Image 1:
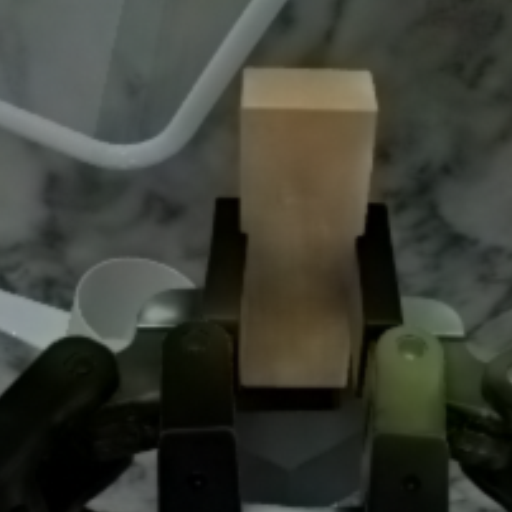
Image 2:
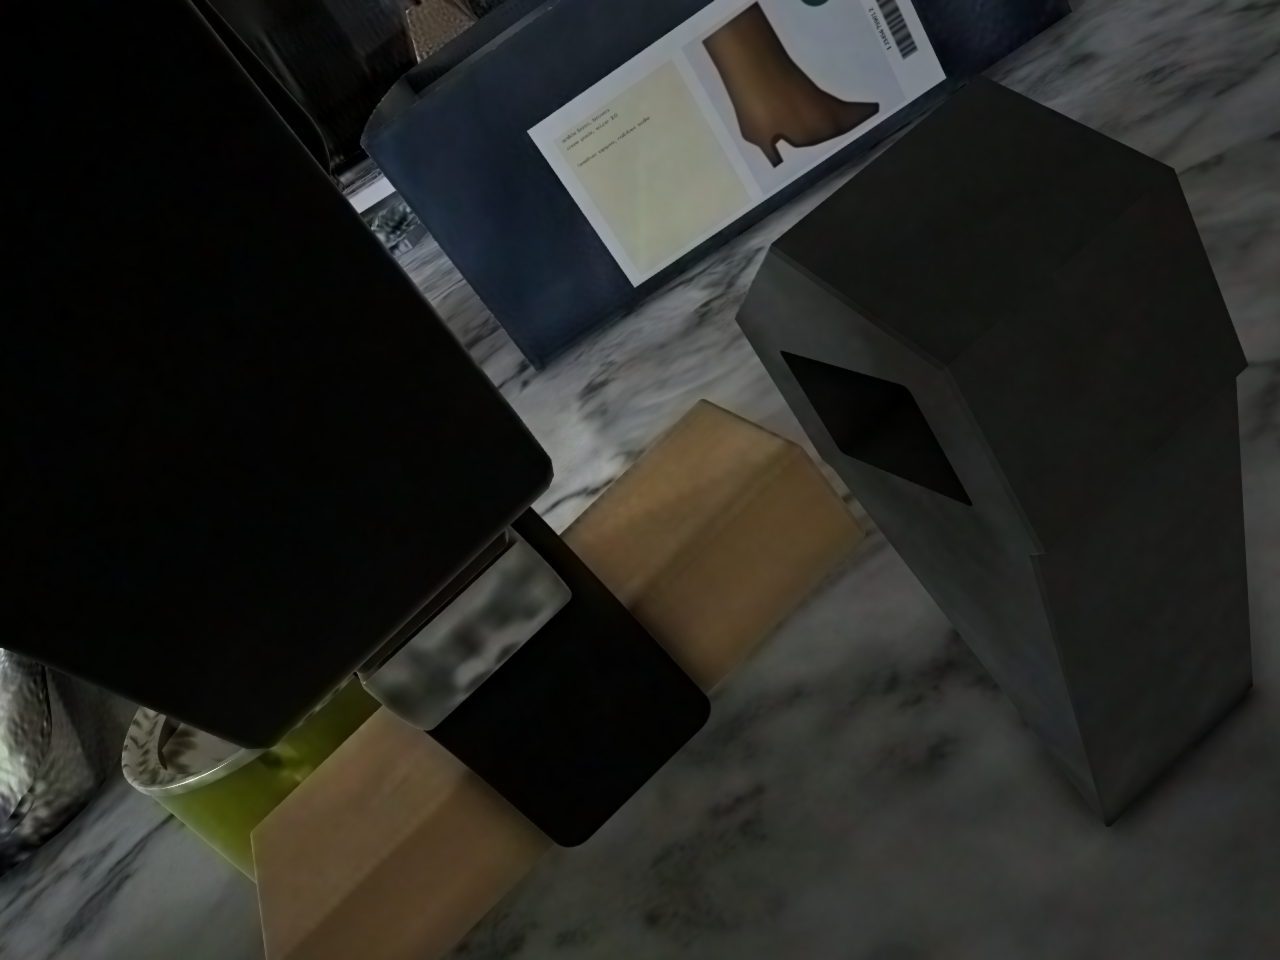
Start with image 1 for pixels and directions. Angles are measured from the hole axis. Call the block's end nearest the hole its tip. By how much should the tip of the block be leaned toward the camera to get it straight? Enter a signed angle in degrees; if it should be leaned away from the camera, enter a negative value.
-5°
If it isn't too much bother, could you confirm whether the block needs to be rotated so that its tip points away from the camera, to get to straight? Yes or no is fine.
Yes
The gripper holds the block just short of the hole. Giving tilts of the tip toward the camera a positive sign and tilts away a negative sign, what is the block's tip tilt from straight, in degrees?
+5°
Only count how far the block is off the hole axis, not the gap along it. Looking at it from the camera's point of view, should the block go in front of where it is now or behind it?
behind
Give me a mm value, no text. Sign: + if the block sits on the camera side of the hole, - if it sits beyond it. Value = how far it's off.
3
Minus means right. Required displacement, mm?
2 mm
